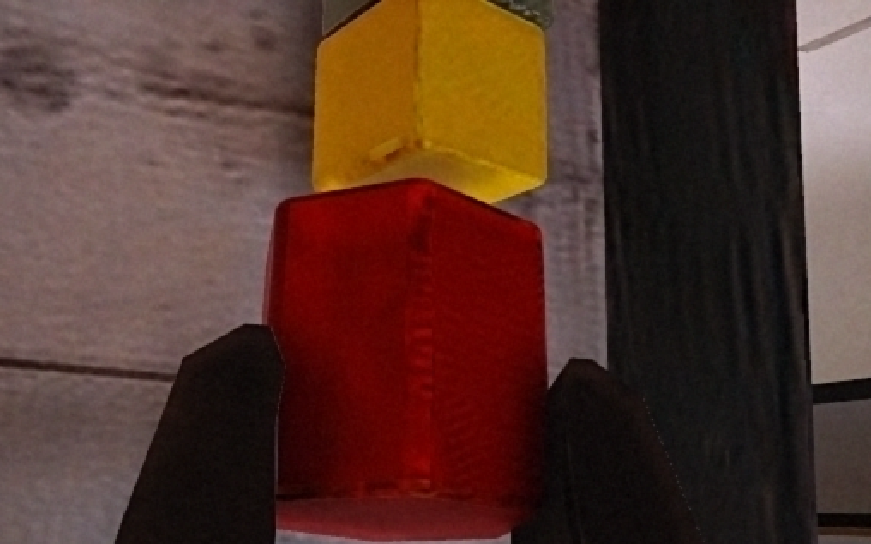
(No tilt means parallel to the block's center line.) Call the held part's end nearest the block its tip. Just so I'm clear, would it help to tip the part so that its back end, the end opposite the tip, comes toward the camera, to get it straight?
No
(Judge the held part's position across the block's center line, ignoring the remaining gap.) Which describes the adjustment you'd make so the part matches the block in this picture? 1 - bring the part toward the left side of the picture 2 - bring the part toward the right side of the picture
2
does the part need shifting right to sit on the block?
yes
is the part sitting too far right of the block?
no
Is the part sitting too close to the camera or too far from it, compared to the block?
Too close
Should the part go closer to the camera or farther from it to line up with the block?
Farther
